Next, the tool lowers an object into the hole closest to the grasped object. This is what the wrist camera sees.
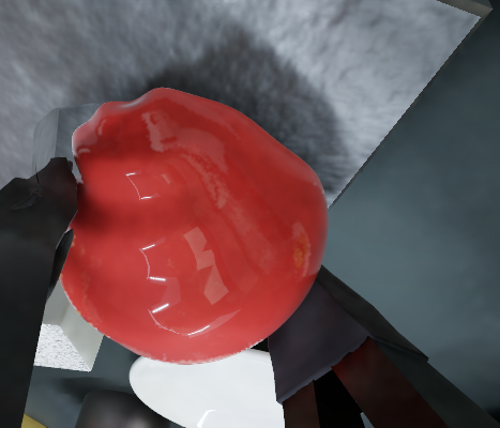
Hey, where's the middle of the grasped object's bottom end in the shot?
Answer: (178, 212)
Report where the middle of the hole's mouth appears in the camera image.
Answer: (119, 202)
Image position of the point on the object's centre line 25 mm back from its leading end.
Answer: (182, 321)
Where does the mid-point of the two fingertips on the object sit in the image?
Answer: (179, 219)
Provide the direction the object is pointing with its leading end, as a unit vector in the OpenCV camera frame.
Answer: [-0.01, -0.70, 0.71]
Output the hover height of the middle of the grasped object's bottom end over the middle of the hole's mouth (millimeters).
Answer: 13.9 mm
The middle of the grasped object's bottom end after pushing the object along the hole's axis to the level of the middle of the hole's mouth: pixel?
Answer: (191, 166)
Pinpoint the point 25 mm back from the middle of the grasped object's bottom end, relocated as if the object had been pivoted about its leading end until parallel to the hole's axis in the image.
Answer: (146, 321)
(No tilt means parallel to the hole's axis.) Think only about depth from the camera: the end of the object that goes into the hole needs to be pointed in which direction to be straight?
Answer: Toward the camera
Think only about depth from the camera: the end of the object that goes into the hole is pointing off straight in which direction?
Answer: Away from the camera
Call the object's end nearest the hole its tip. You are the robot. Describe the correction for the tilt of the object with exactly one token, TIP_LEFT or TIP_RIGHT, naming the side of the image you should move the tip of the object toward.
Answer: TIP_RIGHT
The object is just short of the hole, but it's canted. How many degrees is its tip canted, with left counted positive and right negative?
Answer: +12°
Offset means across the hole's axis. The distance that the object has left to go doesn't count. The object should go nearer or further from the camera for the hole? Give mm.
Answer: Further, 19.2 mm.
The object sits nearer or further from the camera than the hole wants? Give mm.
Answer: Nearer, 19.2 mm.
